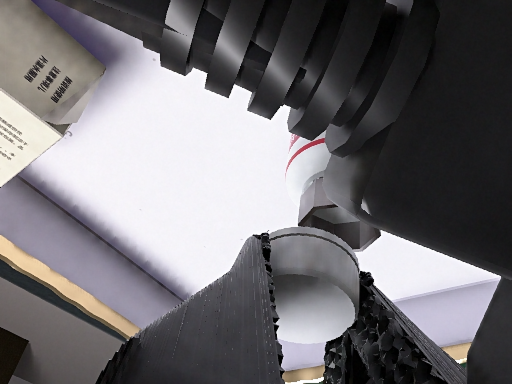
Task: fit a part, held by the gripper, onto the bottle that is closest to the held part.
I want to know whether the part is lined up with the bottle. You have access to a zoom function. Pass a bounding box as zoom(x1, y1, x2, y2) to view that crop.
zoom(160, 124, 420, 384)
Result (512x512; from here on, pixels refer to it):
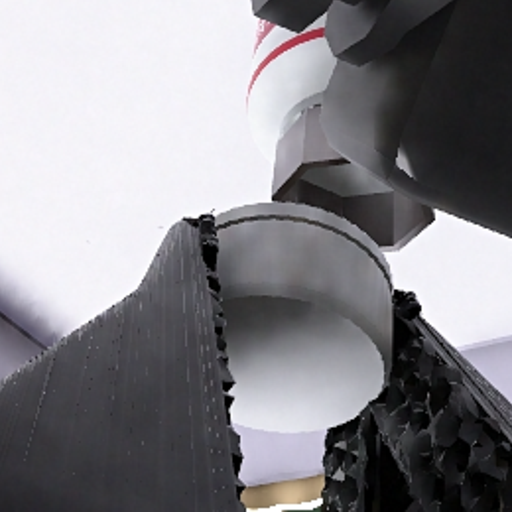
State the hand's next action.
Tilt the part's back end 8° away from the viewer, pivoting on its leading end. Move the part 9.2 mm to the right and 2.1 mm away from the viewer. Then push it straight on.
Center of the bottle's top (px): (352, 208)
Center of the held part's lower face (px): (283, 279)
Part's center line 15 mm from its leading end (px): (274, 366)
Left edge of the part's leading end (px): (177, 270)
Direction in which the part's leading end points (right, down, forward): [0.15, -0.62, 0.77]
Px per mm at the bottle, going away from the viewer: 4.2
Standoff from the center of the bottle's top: 15.1 mm
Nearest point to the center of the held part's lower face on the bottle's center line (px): (349, 293)
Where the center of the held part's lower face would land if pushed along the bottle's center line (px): (291, 195)
